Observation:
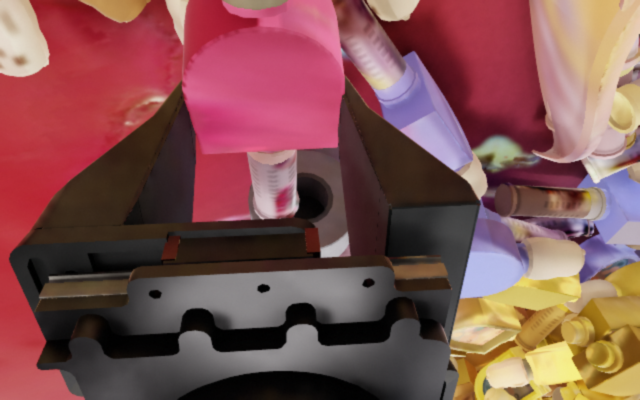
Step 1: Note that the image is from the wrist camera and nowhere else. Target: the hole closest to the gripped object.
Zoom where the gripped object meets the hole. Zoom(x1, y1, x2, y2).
zoom(200, 100, 360, 260)
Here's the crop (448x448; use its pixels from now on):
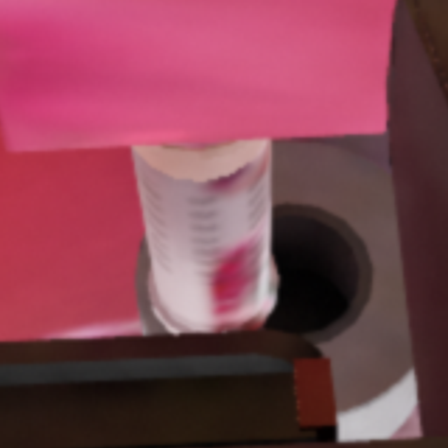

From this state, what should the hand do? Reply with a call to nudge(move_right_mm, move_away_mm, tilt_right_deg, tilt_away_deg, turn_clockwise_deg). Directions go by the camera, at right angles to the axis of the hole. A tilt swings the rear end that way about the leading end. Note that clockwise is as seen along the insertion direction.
nudge(14.4, 3.2, 0, 0, 0)

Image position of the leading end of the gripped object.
[213, 288]

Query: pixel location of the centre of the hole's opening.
[293, 274]

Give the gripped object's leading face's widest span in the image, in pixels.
130 px

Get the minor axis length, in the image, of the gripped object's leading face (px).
115 px

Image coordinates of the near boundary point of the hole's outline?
[294, 335]

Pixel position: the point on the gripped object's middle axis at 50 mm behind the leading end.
[201, 147]

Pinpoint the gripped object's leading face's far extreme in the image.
[213, 230]

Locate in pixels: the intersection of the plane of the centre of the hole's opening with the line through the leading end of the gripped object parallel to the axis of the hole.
[214, 291]

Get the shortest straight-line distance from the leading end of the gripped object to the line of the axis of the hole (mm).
14.7 mm
